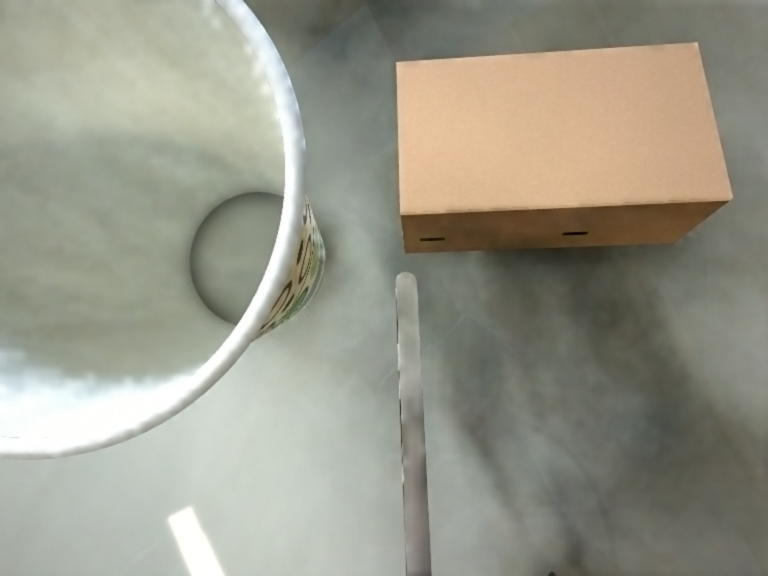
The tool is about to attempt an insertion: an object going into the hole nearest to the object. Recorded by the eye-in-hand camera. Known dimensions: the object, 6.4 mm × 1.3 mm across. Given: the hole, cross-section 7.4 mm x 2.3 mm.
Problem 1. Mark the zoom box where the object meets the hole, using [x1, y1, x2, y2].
[330, 230, 480, 380]
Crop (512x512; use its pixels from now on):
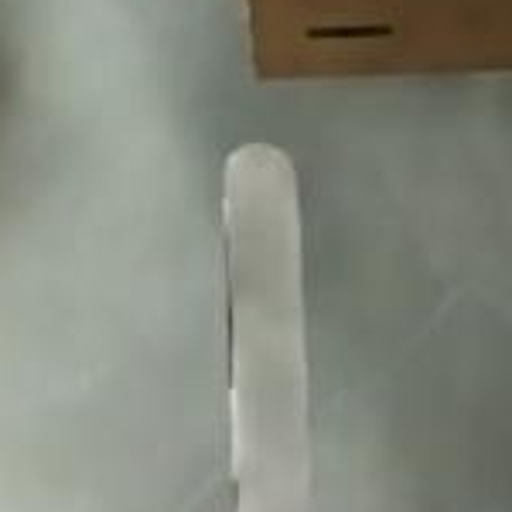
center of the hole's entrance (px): (349, 32)
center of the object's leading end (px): (258, 144)
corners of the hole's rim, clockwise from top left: (306, 29), (393, 25), (391, 35), (306, 38)
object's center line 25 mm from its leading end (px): (271, 434)
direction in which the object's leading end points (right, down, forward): [-0.03, -0.96, 0.29]
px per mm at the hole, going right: 11.5
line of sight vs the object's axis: 71 degrees
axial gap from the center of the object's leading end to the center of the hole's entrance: 9.9 mm
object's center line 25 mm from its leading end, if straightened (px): (266, 435)
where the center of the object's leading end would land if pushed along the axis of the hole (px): (255, 36)

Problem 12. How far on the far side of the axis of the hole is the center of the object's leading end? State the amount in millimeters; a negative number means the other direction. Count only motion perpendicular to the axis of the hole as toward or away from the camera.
0.1

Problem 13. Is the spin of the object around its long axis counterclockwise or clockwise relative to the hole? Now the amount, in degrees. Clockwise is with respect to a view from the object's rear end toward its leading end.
clockwise, 17 degrees

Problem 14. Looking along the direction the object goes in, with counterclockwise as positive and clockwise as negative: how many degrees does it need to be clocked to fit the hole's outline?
17°
